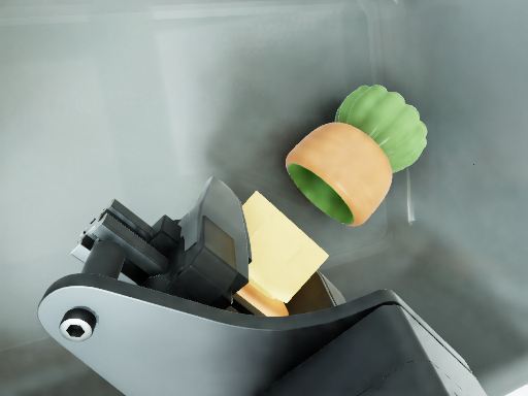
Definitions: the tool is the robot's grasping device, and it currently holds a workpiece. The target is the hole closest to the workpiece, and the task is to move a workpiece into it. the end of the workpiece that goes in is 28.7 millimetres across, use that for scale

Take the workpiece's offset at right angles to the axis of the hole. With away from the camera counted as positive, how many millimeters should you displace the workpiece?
18.3 mm
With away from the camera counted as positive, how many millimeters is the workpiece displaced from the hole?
-18.3 mm
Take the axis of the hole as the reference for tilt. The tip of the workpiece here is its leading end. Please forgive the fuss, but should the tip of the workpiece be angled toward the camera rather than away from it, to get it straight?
No
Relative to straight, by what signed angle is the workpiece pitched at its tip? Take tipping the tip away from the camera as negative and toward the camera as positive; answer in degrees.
+11°
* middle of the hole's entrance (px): (320, 194)
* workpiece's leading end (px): (292, 222)
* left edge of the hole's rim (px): (288, 165)
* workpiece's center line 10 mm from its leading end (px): (271, 246)
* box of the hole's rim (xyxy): [288, 163, 353, 223]
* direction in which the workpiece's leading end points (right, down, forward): [0.66, -0.75, 0.00]
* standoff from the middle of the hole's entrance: 17.9 mm
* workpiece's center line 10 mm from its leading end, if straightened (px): (270, 246)
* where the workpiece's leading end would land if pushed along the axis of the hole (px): (330, 181)
